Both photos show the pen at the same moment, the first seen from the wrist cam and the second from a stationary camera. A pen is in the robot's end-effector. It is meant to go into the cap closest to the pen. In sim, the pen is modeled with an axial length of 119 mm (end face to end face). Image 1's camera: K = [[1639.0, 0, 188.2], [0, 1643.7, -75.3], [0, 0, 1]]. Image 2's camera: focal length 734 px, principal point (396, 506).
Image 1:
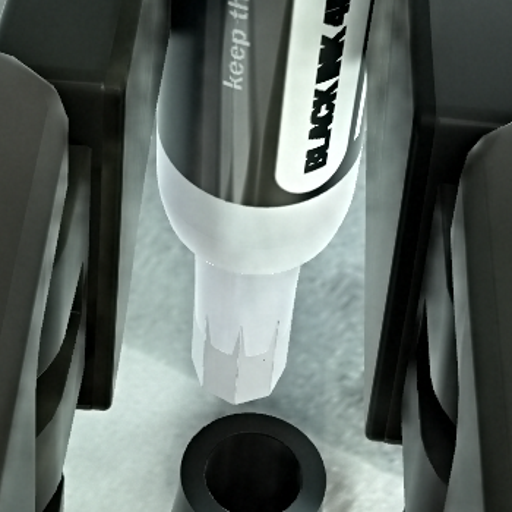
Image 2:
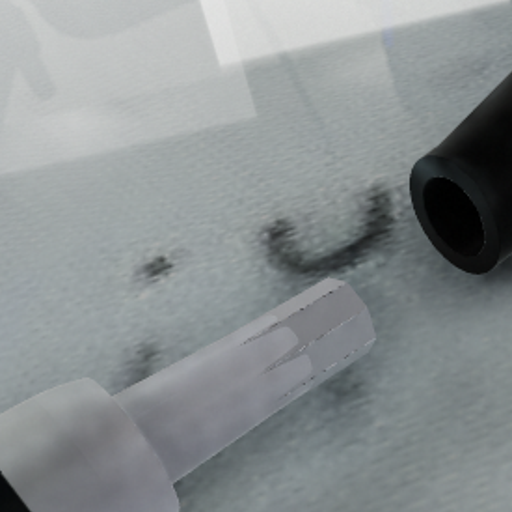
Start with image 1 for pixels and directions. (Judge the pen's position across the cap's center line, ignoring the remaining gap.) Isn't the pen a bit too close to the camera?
Yes
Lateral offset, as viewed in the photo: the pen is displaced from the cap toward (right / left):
Left
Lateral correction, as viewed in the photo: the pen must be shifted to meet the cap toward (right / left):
Right
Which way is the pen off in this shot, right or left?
It's off to the left.
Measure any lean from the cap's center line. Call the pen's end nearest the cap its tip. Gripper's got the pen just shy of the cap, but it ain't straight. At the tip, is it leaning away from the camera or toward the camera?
Away
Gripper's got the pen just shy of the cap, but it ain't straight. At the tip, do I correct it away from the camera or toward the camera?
Toward
